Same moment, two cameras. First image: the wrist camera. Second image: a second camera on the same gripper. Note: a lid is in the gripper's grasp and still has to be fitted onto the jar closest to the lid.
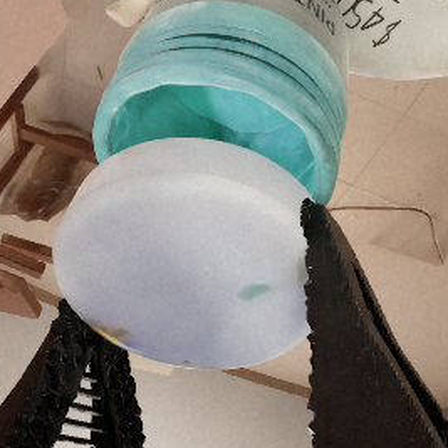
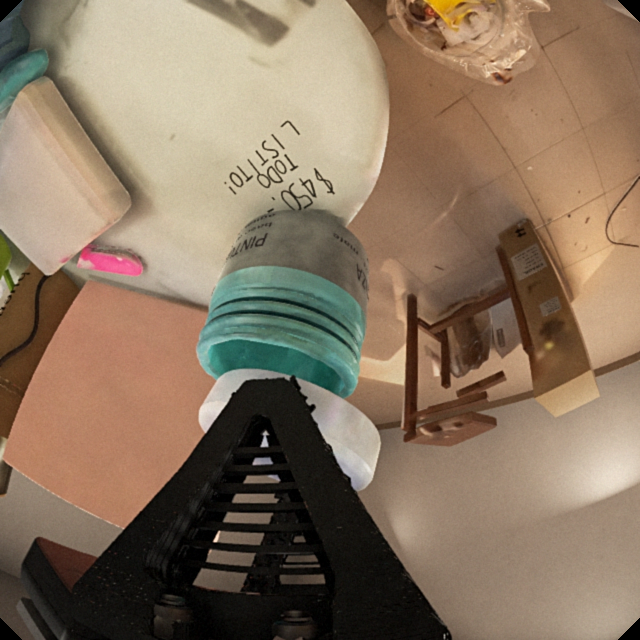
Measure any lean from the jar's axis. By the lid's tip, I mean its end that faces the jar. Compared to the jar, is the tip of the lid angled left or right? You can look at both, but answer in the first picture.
Left.
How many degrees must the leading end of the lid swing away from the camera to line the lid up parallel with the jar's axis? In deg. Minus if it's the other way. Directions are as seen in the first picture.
-15.0
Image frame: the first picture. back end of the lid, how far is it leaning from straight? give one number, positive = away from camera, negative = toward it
-15.0°
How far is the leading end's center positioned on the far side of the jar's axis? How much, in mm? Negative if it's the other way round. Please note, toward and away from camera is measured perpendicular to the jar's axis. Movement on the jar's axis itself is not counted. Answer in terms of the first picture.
11.3
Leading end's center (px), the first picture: (195, 249)
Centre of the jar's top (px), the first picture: (208, 174)
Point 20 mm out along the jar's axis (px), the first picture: (188, 235)
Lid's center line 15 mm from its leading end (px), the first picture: (186, 292)
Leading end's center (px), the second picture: (294, 424)
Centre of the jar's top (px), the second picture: (273, 379)
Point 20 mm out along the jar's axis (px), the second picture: (263, 426)
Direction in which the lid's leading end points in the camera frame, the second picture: [0.30, -0.66, 0.69]
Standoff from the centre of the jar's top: 16.5 mm
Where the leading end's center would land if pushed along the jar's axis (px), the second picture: (300, 386)
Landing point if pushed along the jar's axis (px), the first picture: (211, 201)
